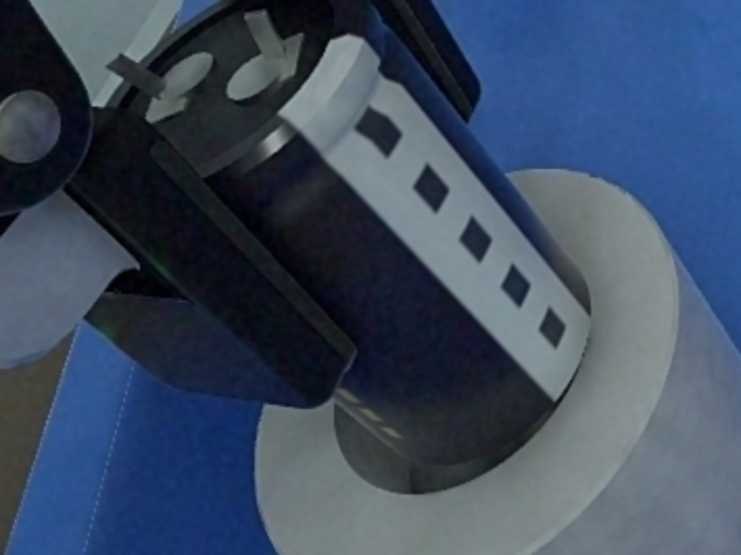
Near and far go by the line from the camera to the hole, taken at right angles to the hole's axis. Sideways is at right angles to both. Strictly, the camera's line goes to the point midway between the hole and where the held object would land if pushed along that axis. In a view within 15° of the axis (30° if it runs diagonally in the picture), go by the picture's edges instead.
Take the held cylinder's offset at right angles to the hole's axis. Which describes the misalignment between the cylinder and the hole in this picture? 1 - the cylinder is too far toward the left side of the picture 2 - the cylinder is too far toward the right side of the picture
2
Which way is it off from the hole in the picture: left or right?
Right
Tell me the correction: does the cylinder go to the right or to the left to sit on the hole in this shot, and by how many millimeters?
To the left, 2.2 millimeters
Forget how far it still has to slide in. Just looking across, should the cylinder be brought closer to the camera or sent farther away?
farther away
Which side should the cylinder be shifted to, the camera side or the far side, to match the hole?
The far side, 3.1 mm.
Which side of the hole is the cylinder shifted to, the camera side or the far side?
The camera side, 3.1 mm.
